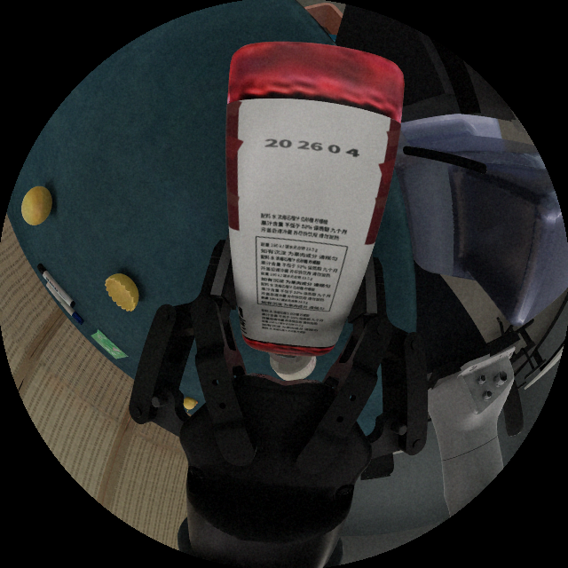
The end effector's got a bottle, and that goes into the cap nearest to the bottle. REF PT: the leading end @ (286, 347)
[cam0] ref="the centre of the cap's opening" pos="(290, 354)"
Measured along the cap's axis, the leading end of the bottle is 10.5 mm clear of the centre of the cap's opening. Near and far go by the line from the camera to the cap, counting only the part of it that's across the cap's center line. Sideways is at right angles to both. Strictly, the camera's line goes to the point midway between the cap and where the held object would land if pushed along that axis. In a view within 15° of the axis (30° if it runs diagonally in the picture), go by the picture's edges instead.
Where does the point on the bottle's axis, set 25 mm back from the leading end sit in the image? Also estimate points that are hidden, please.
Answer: (289, 329)
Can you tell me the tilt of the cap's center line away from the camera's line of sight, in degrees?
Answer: 38
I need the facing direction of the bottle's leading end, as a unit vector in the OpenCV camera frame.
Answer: [-0.06, 0.78, 0.63]
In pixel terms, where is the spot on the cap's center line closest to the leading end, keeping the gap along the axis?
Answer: (286, 347)
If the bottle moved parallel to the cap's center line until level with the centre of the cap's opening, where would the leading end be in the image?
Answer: (290, 353)
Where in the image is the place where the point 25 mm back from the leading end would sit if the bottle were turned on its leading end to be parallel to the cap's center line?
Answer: (276, 328)
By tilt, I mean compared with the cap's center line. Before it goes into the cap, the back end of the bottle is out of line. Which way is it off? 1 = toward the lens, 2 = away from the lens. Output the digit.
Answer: 1
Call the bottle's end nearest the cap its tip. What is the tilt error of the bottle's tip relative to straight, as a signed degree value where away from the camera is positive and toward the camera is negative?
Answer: +13°
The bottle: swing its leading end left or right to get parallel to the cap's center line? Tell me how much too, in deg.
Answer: 19° right
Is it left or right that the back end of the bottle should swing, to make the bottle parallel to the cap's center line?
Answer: Left
